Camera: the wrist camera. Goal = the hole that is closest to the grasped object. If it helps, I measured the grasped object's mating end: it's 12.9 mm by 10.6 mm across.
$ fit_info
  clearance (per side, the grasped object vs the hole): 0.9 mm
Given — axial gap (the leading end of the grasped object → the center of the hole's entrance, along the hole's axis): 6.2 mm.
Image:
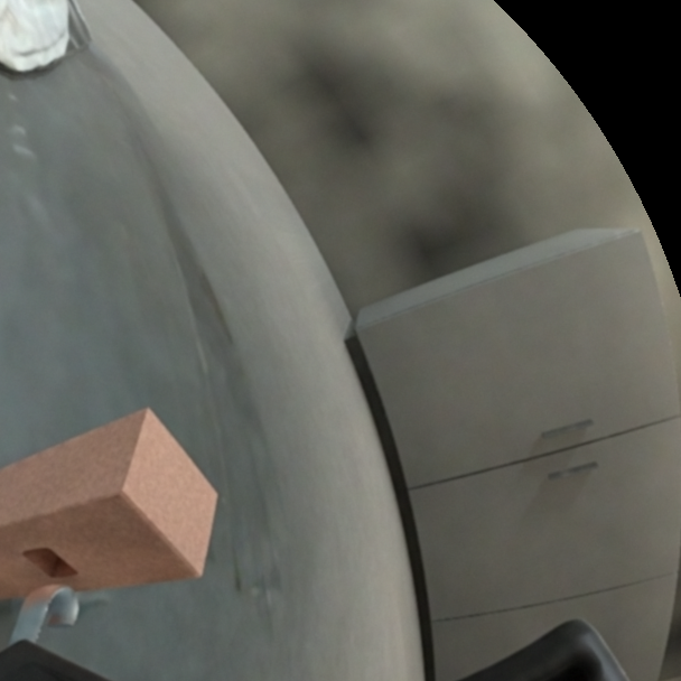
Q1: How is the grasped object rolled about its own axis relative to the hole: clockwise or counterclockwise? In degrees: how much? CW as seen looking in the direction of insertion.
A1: Counterclockwise, 1 degree
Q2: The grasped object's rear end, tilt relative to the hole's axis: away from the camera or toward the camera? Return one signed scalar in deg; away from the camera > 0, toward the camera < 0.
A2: 0
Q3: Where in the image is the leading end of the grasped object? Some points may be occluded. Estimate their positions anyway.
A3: (59, 587)
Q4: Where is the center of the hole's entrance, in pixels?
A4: (49, 563)
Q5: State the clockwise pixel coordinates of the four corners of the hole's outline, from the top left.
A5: (18, 552), (47, 546), (81, 574), (51, 578)
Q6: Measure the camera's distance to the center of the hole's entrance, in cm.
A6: 14.5 cm
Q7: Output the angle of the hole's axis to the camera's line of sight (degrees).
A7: 64 degrees
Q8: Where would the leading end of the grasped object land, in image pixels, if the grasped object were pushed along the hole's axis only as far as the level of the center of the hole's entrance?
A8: (66, 569)
